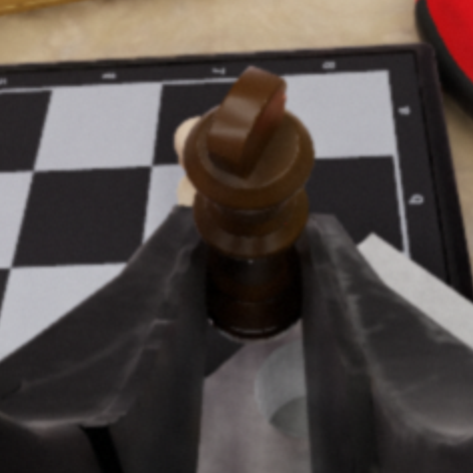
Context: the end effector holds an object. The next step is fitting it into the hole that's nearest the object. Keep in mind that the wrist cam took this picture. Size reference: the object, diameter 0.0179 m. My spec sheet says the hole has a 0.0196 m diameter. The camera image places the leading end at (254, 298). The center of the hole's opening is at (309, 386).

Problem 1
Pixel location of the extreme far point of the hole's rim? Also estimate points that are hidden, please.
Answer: (303, 339)
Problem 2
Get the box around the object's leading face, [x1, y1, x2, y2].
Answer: [203, 253, 306, 347]
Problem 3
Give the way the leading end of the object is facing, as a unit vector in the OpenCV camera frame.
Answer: [-0.01, 0.51, 0.86]
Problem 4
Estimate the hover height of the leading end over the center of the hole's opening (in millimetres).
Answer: 17.0
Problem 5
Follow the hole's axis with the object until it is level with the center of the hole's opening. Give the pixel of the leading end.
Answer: (262, 350)
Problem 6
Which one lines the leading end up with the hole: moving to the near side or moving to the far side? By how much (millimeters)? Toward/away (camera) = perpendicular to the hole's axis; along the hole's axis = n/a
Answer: 8.6 mm to the near side
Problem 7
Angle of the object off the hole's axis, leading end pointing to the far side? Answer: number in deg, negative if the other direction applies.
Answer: 9
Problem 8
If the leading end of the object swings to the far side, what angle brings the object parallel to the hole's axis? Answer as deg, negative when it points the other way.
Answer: -9
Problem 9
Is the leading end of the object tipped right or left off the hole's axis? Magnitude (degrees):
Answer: 3° left
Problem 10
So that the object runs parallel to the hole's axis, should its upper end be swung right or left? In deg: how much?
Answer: 3° left
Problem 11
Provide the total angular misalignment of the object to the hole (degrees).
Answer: 9
